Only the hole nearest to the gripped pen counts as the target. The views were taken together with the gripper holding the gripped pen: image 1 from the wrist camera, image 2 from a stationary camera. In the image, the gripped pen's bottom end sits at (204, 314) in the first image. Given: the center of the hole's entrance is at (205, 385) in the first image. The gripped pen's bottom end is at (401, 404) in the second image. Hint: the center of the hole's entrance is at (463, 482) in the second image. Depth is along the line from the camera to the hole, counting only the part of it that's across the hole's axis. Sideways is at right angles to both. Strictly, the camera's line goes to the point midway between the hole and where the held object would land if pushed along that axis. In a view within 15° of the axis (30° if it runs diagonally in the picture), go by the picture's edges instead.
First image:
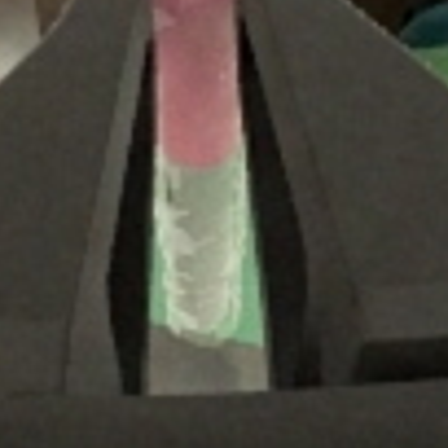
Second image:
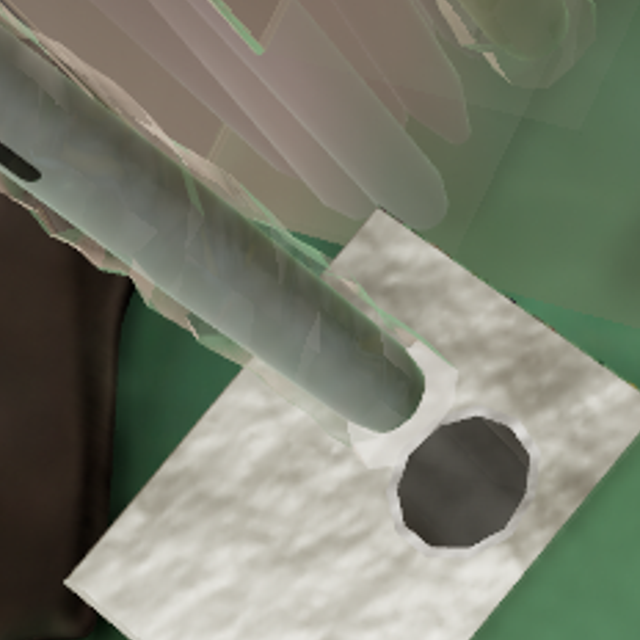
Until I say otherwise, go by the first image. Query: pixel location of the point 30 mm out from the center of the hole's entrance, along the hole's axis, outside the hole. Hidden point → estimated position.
(204, 309)

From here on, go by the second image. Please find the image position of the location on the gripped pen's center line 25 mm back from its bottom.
(258, 295)

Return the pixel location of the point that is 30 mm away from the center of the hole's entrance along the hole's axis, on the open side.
(358, 377)

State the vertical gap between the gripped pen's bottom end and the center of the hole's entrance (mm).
24.2

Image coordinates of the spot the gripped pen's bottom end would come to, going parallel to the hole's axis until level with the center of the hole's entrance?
(484, 488)

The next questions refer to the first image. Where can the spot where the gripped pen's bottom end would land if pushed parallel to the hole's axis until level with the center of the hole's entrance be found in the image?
(205, 375)

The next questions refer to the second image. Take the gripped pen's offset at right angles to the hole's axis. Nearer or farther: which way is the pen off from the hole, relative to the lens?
Nearer

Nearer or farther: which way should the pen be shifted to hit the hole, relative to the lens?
Farther

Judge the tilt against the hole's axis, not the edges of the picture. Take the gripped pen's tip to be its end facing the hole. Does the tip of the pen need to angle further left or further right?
Further left

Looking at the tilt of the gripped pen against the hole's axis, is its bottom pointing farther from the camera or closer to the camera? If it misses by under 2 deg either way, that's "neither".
closer

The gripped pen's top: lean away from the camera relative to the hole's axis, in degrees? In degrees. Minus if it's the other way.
16

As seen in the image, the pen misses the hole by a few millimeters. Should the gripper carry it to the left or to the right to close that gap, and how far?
To the left, 1.3 mm
